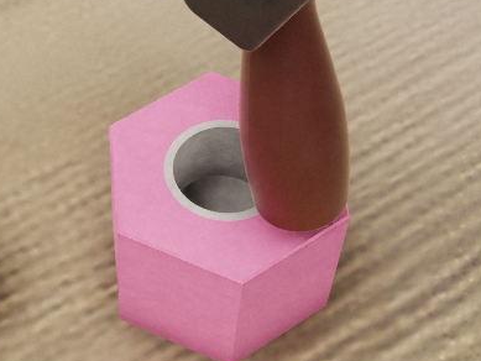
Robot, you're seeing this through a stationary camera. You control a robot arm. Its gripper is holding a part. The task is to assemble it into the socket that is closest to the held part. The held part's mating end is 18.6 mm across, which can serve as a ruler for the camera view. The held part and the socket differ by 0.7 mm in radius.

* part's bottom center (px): (300, 196)
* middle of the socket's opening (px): (225, 168)
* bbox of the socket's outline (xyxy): [173, 127, 278, 212]
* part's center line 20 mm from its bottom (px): (294, 123)
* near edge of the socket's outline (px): (218, 212)
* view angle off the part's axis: 39°
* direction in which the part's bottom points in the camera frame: [0.18, 0.65, 0.74]
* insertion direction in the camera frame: [0.03, 0.58, 0.81]
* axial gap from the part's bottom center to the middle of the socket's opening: 1 mm
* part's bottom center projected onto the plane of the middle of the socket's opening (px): (299, 201)
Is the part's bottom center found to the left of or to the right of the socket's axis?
right
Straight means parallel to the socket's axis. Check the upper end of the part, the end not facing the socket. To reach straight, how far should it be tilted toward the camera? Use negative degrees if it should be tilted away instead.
3°
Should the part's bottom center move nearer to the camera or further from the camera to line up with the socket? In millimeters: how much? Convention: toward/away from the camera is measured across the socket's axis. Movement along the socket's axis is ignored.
5 mm further
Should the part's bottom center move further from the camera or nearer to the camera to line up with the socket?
further
